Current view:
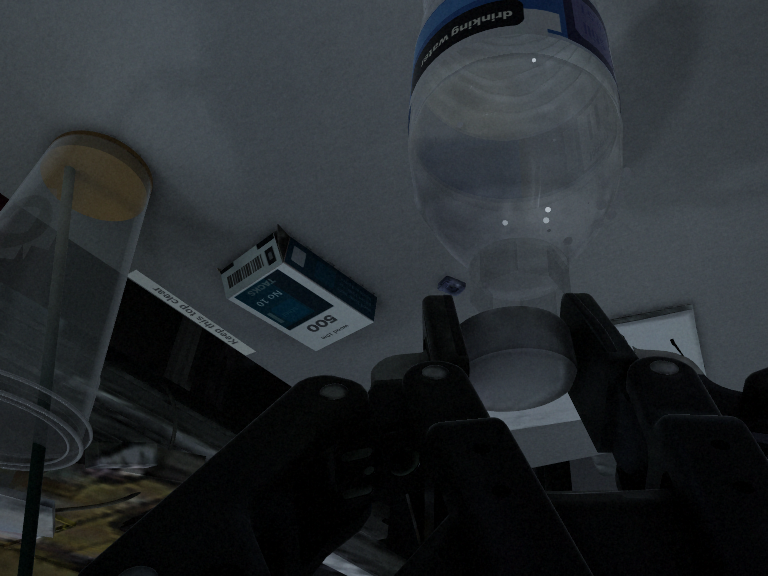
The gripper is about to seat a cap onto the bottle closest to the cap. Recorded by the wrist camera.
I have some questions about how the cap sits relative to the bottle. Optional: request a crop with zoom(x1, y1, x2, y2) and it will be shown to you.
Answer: zoom(450, 220, 640, 410)
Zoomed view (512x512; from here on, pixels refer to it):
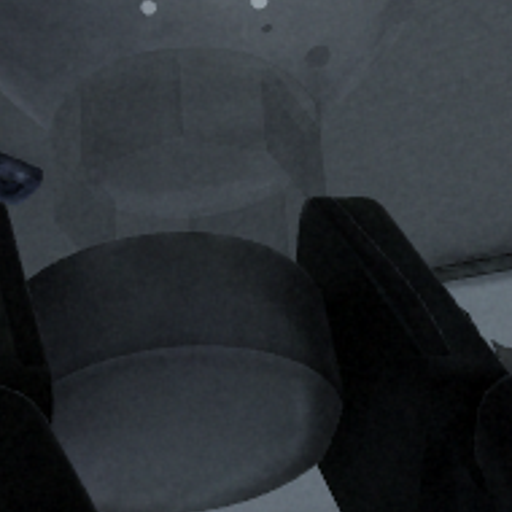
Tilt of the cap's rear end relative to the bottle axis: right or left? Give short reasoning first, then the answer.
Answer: Leading end at (155, 324)
10 mm back along its center line: (170, 420)
If it were straight, that would be at (158, 420)
The difference has a component of 12.1 px right
At about 11.76 px/mm, that's 12.1 / 11.76 = 1.0 mm
Its rear end leans asin(1.0 / 10) = 6° that way, so its leading end points left
Answer: right
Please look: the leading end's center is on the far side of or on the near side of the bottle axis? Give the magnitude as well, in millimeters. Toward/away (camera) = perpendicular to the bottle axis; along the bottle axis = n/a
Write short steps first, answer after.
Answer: Leading end at (155, 324), bottle at (187, 211)
Gap along the axis ≈ 9.0 mm
Pushed straight on, it lands at (152, 242)
Its miss has a component of 29.6 px to the far side
Scale that way ≈ 6.53 px/mm
Offset = 29.6 / 6.53 = 4.5 mm
Answer: far side, 4.5 mm
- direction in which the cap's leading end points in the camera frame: [-0.02, -0.79, 0.61]
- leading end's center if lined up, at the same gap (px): (191, 294)
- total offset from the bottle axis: 5.6 mm
